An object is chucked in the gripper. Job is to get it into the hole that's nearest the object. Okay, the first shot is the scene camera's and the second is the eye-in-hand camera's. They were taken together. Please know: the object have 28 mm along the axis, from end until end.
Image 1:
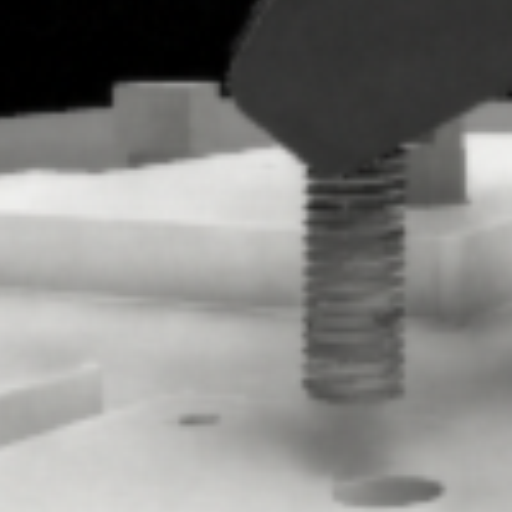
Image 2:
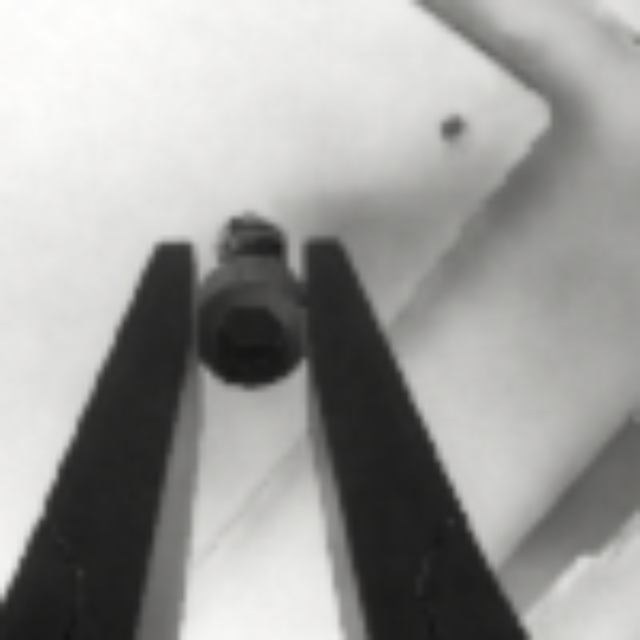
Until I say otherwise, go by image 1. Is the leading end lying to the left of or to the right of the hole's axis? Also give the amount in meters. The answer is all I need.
Left, 0.0026 m
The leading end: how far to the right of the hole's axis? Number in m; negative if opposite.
-0.0026
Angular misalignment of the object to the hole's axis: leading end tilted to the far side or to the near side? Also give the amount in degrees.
Far side, 1 deg
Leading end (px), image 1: [352, 391]
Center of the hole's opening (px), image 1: [387, 490]
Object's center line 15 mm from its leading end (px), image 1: [355, 206]
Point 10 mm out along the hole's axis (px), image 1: [384, 368]
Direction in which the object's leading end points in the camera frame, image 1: [-0.03, 0.99, 0.12]
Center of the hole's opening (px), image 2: [248, 245]
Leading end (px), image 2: [254, 246]
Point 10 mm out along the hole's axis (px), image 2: [249, 269]
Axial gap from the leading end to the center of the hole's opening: 0.0081 m
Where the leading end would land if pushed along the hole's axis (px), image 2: [253, 227]
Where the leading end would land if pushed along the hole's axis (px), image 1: [355, 489]
